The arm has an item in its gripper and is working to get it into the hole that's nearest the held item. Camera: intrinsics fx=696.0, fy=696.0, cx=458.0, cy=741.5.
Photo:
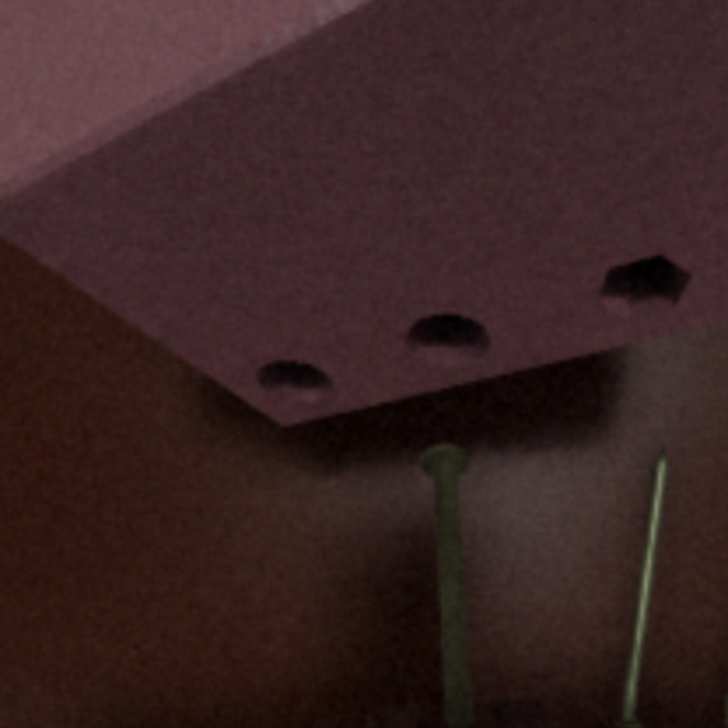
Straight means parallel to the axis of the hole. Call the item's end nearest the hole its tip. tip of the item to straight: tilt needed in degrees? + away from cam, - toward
-9.7°
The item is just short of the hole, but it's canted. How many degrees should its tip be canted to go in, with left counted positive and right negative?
-4.2°
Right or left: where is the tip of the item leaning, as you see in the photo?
left
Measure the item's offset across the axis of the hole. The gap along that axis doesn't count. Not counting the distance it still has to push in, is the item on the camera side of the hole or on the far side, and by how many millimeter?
On the far side, 4.0 mm.
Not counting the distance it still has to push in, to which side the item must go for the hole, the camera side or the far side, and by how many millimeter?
To the camera side, 4.0 mm.
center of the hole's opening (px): x=448, y=341
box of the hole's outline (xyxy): [405, 314, 490, 365]
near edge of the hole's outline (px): x=449, y=313
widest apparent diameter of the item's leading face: 48 px
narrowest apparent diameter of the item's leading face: 28 px
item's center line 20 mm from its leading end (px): x=453, y=610
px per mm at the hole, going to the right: 8.4
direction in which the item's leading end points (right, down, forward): [-0.05, -0.98, 0.20]
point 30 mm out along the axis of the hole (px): x=441, y=591
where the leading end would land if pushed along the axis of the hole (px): x=447, y=361
